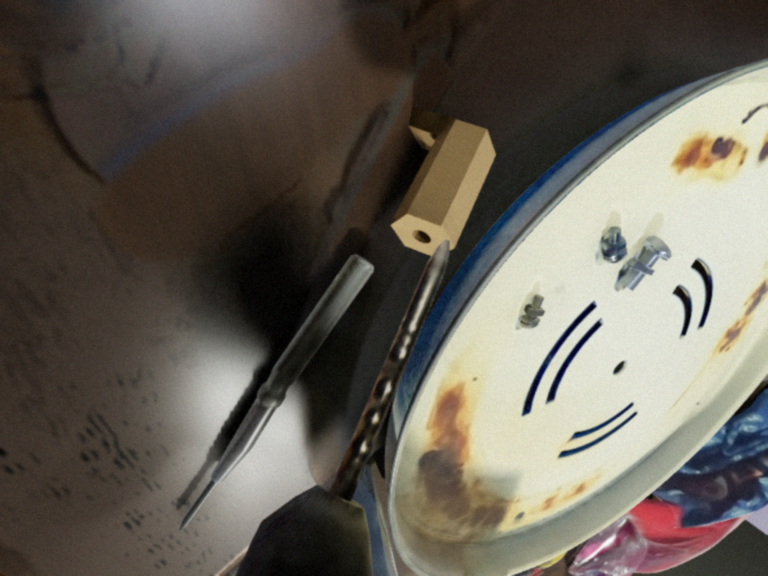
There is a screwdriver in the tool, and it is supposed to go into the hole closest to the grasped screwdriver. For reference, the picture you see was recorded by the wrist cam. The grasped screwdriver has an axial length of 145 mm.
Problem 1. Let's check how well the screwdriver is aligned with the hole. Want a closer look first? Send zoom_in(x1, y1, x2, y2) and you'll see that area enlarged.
zoom_in(360, 130, 590, 360)
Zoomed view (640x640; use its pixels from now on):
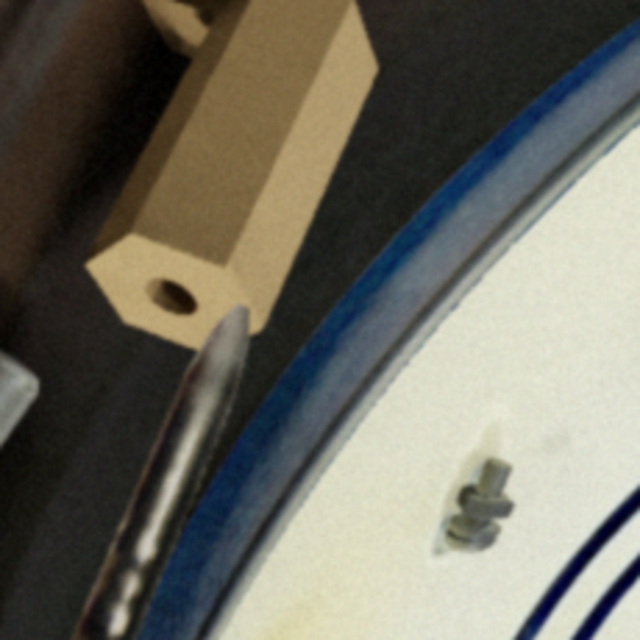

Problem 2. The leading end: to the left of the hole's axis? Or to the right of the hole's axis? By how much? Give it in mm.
right, 6 mm

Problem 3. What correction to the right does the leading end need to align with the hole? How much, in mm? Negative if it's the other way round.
-6

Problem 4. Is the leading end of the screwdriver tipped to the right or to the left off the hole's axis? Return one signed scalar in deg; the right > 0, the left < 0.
-1

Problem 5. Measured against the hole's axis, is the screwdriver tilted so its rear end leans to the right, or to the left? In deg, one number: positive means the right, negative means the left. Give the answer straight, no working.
1

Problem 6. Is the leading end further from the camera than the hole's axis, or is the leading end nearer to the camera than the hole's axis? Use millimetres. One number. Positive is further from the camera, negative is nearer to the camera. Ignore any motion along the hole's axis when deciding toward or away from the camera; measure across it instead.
-9

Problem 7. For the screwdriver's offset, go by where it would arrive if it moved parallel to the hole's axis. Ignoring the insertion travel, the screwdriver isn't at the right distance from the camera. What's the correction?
Move it farther from the camera.

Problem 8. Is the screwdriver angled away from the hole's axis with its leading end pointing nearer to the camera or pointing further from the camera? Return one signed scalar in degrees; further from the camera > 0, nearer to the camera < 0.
0
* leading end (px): (242, 309)
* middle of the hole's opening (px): (170, 297)
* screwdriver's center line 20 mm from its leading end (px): (145, 531)
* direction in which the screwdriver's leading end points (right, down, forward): [0.40, -0.84, 0.37]
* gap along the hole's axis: 4 mm
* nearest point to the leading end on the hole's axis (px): (153, 332)
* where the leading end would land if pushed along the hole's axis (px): (260, 270)
